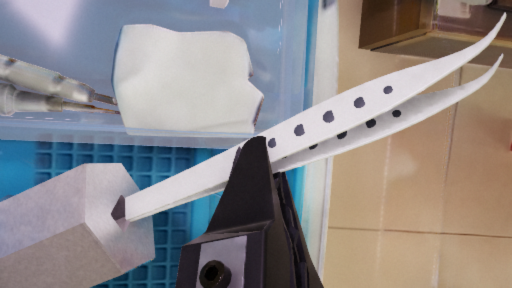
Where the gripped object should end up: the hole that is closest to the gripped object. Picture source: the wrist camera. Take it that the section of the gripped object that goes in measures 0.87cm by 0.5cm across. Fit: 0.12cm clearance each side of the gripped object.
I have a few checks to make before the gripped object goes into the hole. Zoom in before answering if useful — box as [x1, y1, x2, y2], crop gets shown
[100, 138, 250, 288]
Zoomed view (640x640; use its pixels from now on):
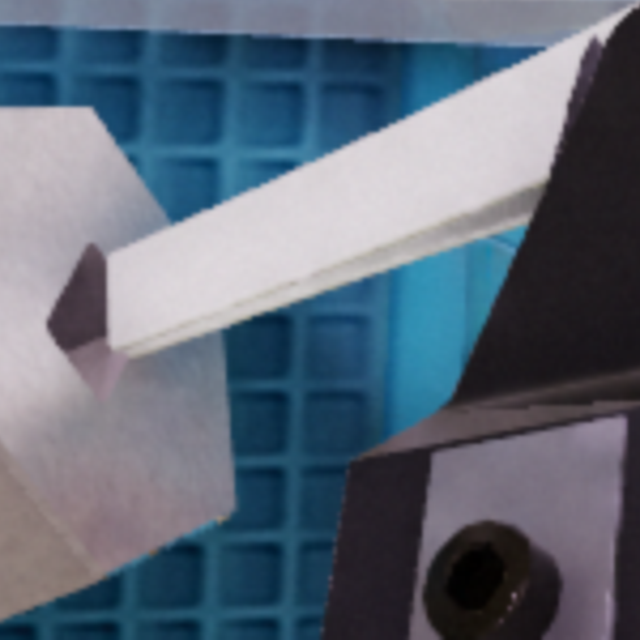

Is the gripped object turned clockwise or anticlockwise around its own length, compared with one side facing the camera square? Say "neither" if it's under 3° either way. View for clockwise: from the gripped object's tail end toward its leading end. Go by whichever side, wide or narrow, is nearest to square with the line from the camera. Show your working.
Across its leading end, its midline runs from (120, 257) to (123, 355)
Square to the camera, that would run from (102, 255) to (141, 356)
So it's rolled about 32° clockwise
Answer: clockwise

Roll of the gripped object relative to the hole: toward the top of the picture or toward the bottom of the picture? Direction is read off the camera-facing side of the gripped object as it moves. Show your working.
Across its leading end, its midline runs from (120, 257) to (123, 355)
Matched to the hole, that would run from (139, 274) to (102, 338)
So it's rolled about 33° toward the bottom of the picture
Answer: down

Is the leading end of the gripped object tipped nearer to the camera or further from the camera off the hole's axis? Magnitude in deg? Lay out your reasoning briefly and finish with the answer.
Leading end at (121, 305)
30 mm back along its center line: (491, 157)
If it were straight, that would be at (499, 145)
The difference has a component of 10.5 px nearer to the camera
At about 4.57 px/mm, that's 10.5 / 4.57 = 2.3 mm
Its tail end leans asin(2.3 / 30) = 4° that way, so its leading end points further from the camera
Answer: further, 4°

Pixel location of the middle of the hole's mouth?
(97, 320)

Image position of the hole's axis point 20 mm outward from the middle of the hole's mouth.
(344, 215)

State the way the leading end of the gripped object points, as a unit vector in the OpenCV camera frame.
[-0.89, 0.37, 0.27]

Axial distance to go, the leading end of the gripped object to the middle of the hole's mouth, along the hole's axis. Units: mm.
2.2 mm

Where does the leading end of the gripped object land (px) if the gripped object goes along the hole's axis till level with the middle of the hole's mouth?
(95, 316)

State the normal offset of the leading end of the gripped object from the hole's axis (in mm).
0.3 mm
